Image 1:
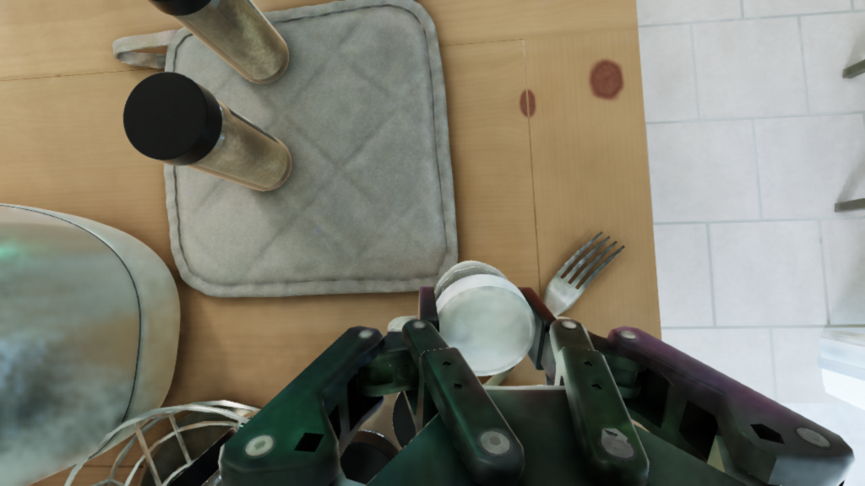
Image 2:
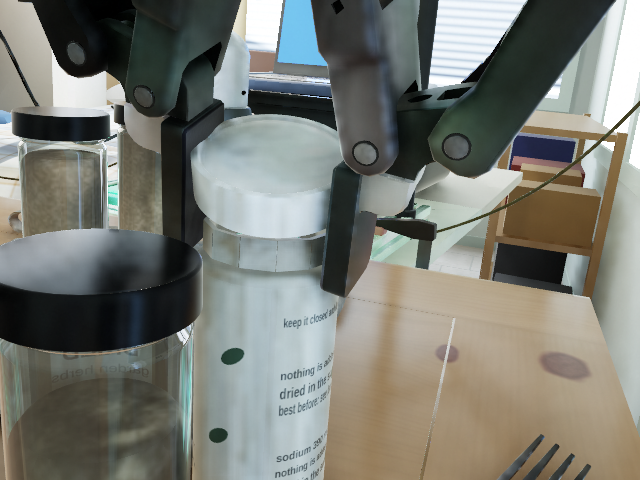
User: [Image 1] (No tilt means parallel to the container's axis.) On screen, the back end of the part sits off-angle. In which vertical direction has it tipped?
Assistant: Down
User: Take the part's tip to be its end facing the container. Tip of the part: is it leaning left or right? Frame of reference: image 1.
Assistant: Left.
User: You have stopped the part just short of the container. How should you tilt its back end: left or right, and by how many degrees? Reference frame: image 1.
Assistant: Left, 6.2°
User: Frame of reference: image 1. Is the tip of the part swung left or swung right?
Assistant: It's swung left.
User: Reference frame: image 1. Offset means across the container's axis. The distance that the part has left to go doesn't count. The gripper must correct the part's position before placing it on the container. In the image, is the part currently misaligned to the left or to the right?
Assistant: To the right
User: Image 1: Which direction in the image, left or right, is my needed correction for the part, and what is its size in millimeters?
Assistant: Left, 2 mm
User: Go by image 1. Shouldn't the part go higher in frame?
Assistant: Yes
